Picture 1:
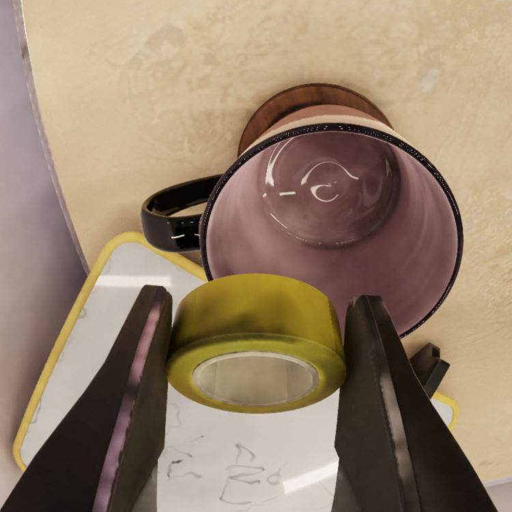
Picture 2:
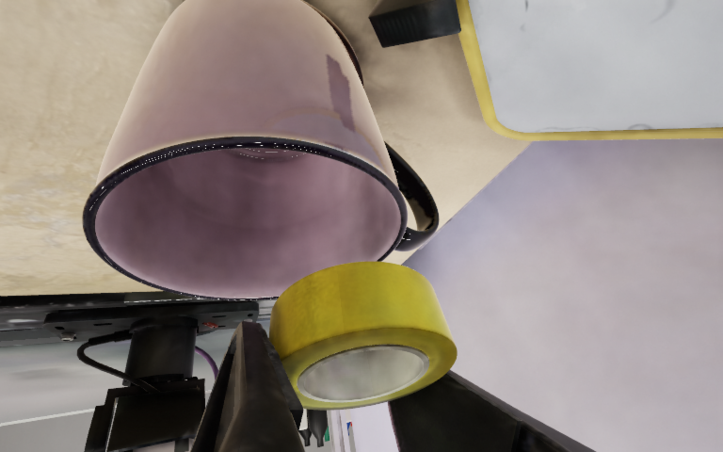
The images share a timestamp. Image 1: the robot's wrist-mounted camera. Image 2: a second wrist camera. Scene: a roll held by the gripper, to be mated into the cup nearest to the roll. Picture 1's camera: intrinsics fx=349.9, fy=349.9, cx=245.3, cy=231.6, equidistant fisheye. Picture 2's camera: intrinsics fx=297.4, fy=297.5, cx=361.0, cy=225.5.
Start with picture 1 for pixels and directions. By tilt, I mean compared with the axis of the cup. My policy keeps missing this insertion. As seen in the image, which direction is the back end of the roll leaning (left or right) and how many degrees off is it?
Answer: Right, 10 degrees
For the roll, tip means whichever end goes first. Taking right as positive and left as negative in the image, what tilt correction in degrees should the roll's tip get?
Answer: 10°
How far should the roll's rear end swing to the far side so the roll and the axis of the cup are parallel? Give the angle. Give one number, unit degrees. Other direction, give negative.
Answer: -12
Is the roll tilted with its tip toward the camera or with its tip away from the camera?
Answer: It's tilted 12° with its tip toward the camera.
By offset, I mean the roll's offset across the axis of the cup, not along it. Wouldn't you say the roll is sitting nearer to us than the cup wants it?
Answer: No
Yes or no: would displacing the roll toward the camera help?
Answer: Yes
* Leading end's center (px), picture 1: [256, 328]
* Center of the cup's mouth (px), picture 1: [332, 261]
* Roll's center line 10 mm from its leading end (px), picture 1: [255, 358]
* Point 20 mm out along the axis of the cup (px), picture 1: [333, 298]
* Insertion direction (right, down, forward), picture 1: [0.20, -0.45, 0.87]
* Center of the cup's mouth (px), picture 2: [270, 247]
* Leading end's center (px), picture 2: [355, 314]
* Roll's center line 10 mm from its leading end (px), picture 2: [360, 347]
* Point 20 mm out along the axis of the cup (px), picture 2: [273, 308]
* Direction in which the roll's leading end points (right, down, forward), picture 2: [-0.15, -0.67, 0.72]
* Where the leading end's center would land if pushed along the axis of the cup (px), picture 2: [341, 238]
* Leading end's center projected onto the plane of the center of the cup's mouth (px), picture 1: [269, 279]
